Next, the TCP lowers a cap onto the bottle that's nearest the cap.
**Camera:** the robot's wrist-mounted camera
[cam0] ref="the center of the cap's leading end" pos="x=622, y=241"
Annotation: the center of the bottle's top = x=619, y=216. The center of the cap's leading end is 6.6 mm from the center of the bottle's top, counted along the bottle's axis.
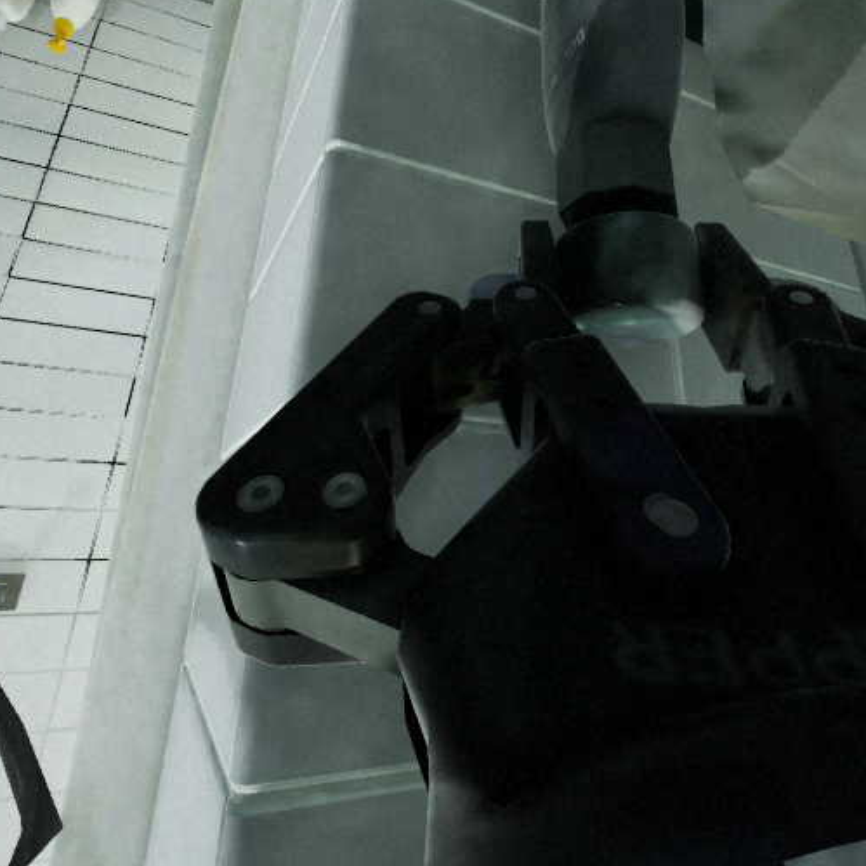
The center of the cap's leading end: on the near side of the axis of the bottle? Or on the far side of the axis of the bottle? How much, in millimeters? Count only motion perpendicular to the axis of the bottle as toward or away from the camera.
1.5 mm to the far side
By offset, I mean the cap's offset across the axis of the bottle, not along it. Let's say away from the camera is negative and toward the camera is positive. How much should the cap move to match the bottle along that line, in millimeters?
+1.5 mm
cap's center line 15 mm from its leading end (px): x=627, y=295
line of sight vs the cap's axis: 65°
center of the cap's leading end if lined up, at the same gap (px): x=621, y=239
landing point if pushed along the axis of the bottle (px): x=620, y=219
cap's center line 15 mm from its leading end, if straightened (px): x=627, y=295
